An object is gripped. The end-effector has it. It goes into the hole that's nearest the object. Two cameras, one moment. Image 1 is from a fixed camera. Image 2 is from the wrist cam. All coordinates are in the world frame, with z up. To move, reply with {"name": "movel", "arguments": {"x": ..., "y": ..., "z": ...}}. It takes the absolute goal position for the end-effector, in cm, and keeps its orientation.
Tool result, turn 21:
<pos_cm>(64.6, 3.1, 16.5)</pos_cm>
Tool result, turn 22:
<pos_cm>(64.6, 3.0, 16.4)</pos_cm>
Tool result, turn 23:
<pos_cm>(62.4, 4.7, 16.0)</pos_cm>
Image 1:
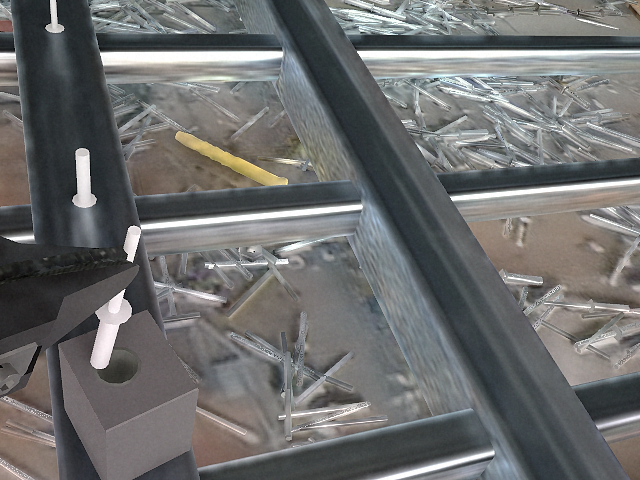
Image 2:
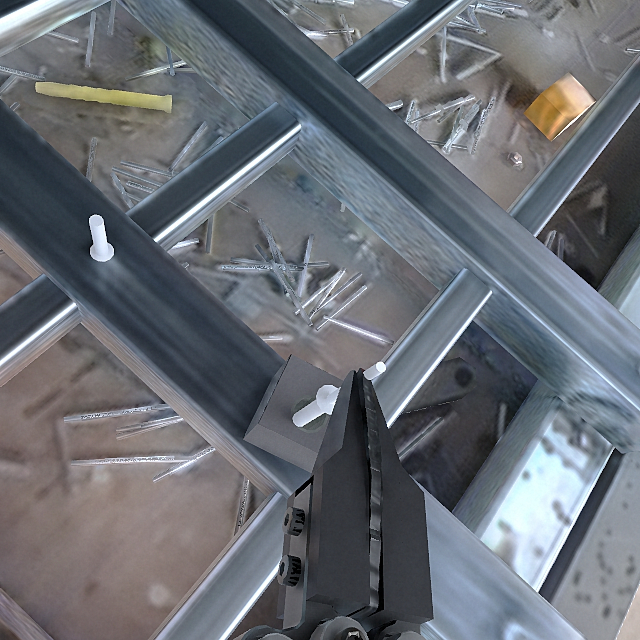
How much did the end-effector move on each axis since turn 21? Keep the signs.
(-2.2, 1.6, -0.5)
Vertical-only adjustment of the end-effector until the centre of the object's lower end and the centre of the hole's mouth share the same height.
{"name": "movel", "arguments": {"x": 62.4, "y": 4.7, "z": 15.8}}
